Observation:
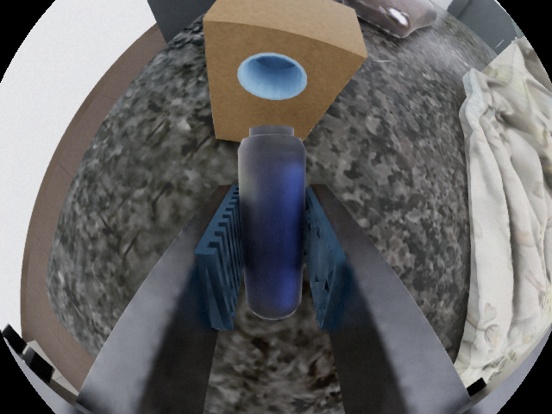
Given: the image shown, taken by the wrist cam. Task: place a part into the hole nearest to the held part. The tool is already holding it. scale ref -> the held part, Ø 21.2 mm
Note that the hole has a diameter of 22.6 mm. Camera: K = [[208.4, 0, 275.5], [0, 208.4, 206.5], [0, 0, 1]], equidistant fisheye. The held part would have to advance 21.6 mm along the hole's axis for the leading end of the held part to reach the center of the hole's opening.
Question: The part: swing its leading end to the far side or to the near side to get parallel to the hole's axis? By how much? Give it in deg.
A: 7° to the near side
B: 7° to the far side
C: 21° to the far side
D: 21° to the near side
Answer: C

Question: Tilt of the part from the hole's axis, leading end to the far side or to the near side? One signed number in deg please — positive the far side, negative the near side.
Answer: -21

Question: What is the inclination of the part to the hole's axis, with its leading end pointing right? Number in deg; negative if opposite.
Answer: -9

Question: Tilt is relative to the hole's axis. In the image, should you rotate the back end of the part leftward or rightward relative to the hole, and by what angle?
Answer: Leftward, 9°

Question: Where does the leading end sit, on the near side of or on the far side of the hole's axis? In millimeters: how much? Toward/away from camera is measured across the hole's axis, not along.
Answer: 0 mm

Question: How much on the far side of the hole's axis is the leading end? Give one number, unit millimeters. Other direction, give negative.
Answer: 0
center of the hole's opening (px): (271, 78)
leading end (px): (271, 128)
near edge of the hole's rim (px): (275, 56)
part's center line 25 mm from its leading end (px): (272, 206)
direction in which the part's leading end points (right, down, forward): [-0.01, -0.98, -0.21]
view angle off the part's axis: 81°
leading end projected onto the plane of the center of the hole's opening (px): (279, 80)
